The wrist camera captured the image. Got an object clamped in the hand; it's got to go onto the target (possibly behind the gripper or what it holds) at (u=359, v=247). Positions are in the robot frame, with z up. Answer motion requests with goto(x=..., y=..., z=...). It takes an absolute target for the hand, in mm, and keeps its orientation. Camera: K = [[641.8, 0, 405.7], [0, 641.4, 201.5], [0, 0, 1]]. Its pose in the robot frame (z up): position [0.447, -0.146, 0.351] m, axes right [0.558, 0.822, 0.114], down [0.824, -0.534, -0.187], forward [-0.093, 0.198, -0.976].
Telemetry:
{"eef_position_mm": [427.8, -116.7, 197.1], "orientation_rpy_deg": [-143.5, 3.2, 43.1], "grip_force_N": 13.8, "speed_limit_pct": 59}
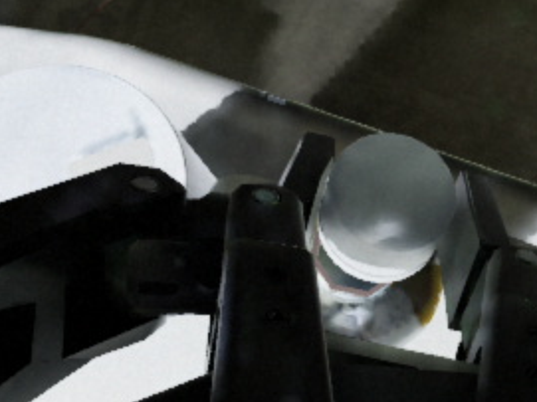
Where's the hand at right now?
[427.8, -116.7, 197.1]
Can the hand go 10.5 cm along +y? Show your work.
Now at [427.8, -116.7, 197.1]
Move by [0.0, 105.0, 0.0]
x: 427.8 + 0.0 = 427.8
y: -116.7 + 105.0 = -11.7
z: 197.1 + 0.0 = 197.1
=> goto(x=427.8, y=-11.7, z=197.1)
